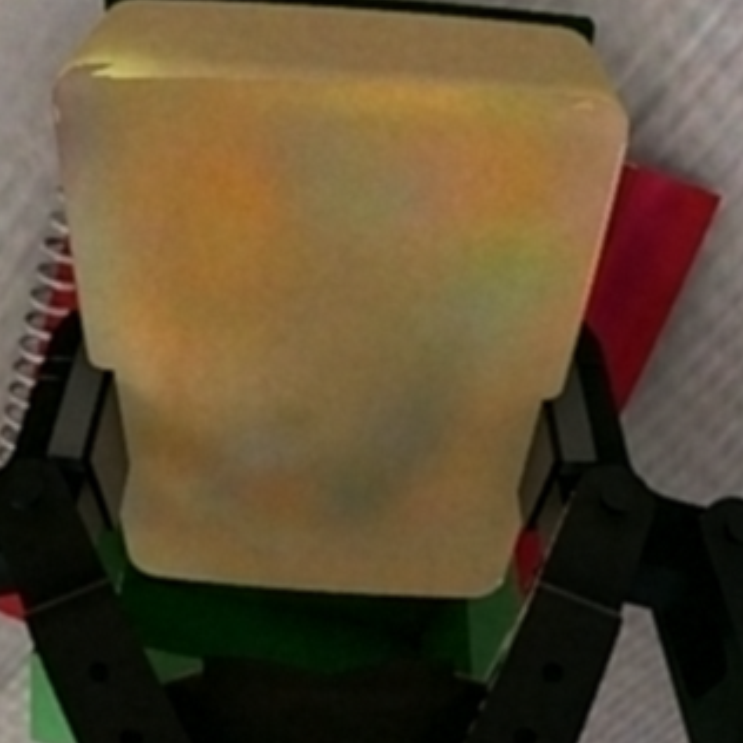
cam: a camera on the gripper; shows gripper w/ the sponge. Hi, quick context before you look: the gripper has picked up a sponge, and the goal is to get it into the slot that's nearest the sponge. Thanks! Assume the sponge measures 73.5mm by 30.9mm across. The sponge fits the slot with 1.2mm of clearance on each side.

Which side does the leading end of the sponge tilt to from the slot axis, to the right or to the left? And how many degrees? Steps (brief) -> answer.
Leading end at (318, 533)
50 mm back along its center line: (326, 357)
If it were straight, that would be at (397, 368)
The difference has a component of 68.0 px to the left
At about 5.92 px/mm, that's 68.0 / 5.92 = 11.5 mm
Its rear end leans asin(11.5 / 50) = 13° that way, so its leading end points to the right
Answer: 13 degrees right

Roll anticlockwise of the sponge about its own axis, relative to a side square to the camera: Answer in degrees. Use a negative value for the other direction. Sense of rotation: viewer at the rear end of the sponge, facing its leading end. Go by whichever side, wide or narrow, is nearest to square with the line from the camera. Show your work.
Across its leading end, its midline runs from (143, 517) to (494, 541)
Square to the camera, that would run from (143, 520) to (494, 538)
So it's rolled about 1° clockwise
Answer: -1

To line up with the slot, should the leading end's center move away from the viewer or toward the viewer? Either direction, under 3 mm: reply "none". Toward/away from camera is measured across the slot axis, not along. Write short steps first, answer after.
Leading end at (318, 533), slot at (301, 608)
Gap along the axis ≈ 12.7 mm
Pushed straight in, it lands at (302, 565)
Its miss has a component of 39.9 px away from the viewer
Scale that way ≈ 3.77 px/mm
Offset = 39.9 / 3.77 = 10.6 mm
Answer: toward

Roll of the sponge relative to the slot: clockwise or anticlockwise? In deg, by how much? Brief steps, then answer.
Across its leading end, its midline runs from (143, 517) to (494, 541)
Matched to the slot, that would run from (143, 519) to (494, 539)
So it's rolled about 1° clockwise
Answer: 1 degree clockwise
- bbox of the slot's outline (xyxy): [106, 507, 474, 702]
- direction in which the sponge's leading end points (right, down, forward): [-0.07, 0.83, 0.56]
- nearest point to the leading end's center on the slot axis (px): (317, 578)
